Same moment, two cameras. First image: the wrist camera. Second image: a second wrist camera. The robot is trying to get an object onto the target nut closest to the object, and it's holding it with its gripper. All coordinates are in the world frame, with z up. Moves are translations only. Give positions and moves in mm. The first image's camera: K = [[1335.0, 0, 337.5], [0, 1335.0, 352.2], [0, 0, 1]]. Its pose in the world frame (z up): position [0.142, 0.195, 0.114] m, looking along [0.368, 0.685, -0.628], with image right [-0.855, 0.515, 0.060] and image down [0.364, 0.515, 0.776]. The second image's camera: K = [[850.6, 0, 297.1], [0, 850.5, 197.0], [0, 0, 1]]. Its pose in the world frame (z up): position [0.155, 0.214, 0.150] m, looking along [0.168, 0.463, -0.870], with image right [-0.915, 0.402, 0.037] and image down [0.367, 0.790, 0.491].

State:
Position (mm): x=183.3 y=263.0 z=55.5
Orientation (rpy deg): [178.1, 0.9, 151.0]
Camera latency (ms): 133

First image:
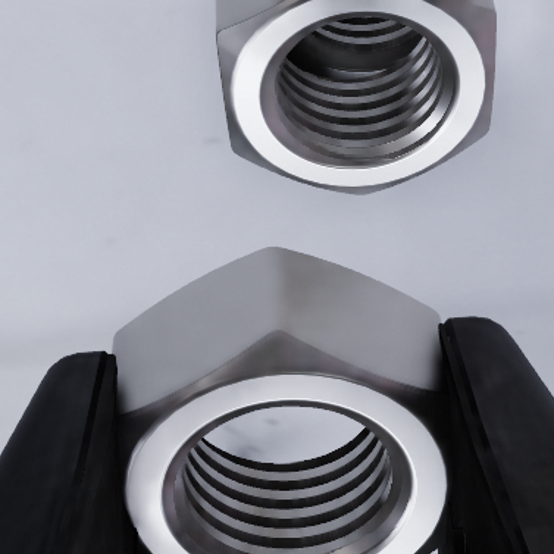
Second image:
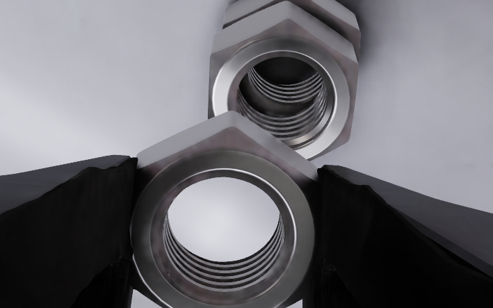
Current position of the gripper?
x=183.3 y=263.0 z=55.5

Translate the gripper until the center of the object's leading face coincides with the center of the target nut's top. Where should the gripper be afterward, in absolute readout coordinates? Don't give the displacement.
x=174.6 y=263.4 z=27.9

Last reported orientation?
[178.1, 0.9, 151.0]
